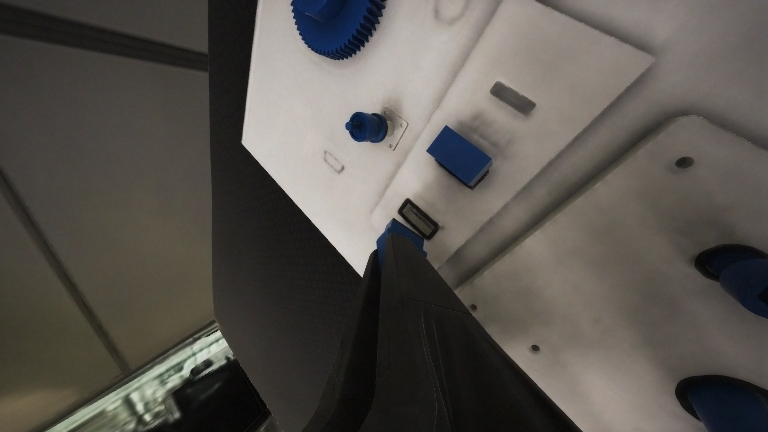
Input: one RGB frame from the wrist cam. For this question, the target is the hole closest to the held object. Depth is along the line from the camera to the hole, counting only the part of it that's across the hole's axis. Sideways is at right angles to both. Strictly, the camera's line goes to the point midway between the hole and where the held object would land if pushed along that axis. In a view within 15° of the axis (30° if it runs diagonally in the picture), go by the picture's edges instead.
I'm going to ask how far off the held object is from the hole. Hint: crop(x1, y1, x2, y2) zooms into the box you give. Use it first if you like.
crop(350, 180, 450, 280)
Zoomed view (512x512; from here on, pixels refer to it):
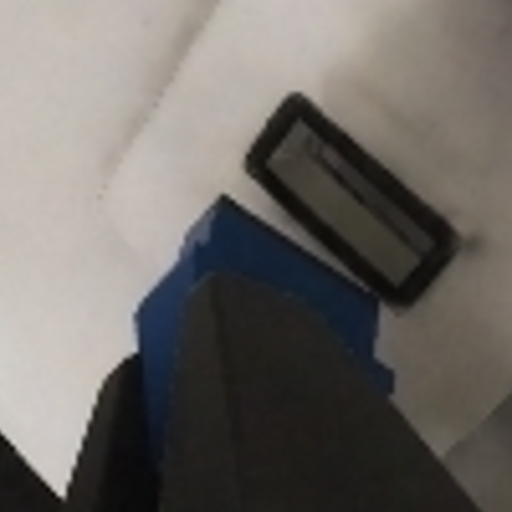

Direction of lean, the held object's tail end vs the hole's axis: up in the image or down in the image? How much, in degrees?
26° down

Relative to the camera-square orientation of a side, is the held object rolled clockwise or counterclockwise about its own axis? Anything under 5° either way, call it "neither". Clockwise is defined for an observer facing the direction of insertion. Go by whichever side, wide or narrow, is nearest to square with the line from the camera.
Clockwise

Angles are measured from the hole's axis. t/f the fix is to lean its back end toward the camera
false

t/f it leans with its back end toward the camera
true

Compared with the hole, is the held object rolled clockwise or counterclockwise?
Clockwise

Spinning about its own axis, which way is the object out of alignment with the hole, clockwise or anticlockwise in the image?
It's out clockwise.

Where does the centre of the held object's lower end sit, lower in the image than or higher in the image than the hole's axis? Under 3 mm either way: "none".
none

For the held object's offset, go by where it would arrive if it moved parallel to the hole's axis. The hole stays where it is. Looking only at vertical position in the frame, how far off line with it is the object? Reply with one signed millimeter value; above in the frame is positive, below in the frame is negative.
-1.9 mm
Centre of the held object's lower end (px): (282, 267)
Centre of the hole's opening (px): (345, 203)
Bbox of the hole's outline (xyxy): [261, 116, 437, 291]
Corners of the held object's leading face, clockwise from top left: (222, 192), (381, 300), (339, 337), (185, 234)
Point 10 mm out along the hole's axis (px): (301, 231)
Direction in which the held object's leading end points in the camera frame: [0.22, -0.56, 0.80]
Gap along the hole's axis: 15.6 mm
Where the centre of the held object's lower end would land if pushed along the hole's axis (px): (354, 219)
